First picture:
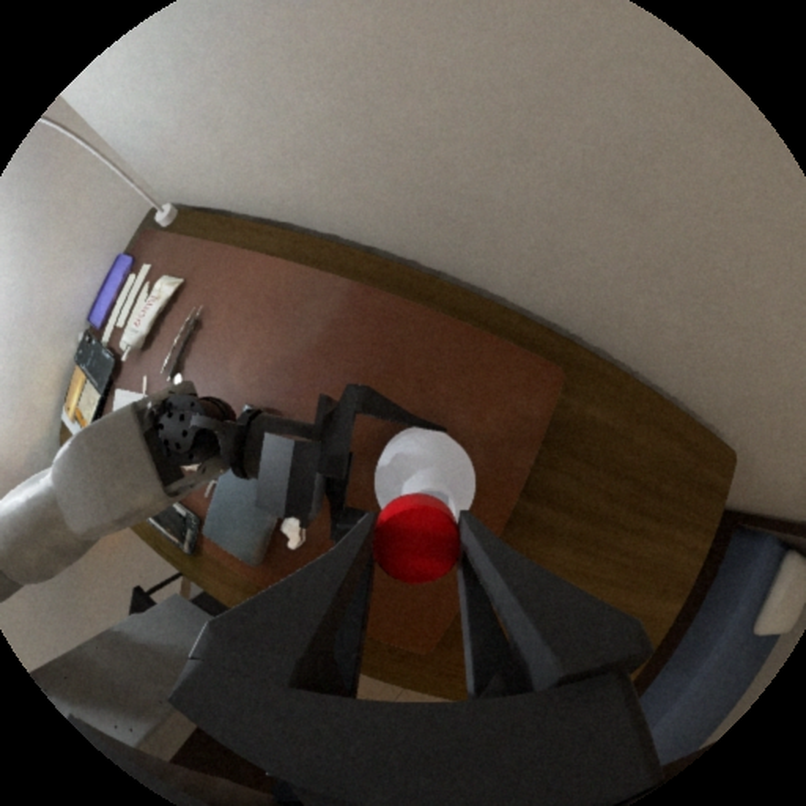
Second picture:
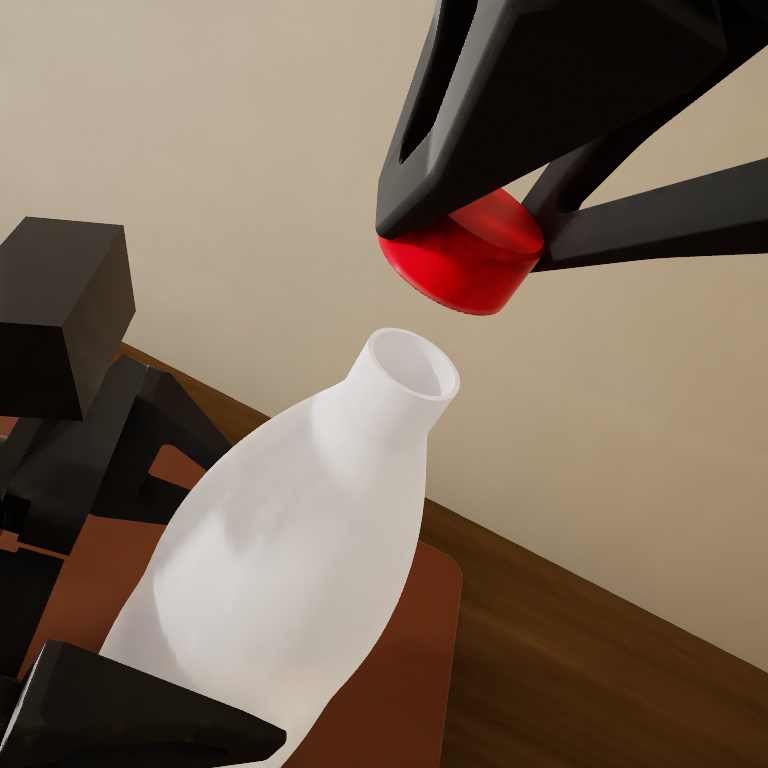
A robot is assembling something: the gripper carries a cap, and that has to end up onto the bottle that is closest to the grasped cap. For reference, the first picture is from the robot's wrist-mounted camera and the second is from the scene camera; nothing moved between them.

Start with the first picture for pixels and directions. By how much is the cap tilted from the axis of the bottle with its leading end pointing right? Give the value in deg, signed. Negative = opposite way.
0
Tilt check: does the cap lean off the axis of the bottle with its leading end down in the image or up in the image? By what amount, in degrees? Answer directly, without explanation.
Up, 4°
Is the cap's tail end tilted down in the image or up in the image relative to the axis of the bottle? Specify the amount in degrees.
Down, 4°
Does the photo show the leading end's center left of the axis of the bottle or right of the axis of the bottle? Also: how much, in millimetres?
Left, 7.4 mm
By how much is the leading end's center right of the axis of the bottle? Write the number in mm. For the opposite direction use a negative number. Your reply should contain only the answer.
-7.4
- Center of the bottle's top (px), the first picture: x=431, y=513
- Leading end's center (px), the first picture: x=416, y=531
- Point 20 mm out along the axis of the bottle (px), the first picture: x=434, y=525
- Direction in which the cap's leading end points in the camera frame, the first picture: [0.02, 0.03, 1.00]
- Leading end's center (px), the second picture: x=442, y=264
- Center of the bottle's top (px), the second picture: x=415, y=362
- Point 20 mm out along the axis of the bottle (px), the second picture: x=456, y=296
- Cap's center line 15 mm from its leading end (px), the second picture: x=481, y=206
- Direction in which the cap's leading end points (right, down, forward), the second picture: [-0.45, 0.65, 0.61]
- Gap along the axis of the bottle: 26.5 mm
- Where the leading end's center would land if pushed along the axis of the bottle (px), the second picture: x=387, y=356
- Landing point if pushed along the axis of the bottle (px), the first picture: x=415, y=514
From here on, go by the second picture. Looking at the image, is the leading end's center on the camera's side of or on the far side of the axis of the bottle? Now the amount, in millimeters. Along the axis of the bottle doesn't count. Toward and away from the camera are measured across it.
Camera's side, 4.1 mm
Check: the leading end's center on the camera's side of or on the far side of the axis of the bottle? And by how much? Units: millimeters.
Camera's side, 4.1 mm
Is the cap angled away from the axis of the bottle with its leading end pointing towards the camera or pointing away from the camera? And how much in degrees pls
Away, 3°
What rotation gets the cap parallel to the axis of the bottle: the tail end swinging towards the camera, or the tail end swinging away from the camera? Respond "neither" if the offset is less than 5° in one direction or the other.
neither
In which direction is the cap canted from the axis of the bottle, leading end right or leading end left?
Left
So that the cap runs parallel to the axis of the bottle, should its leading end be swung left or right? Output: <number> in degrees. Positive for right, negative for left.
+2
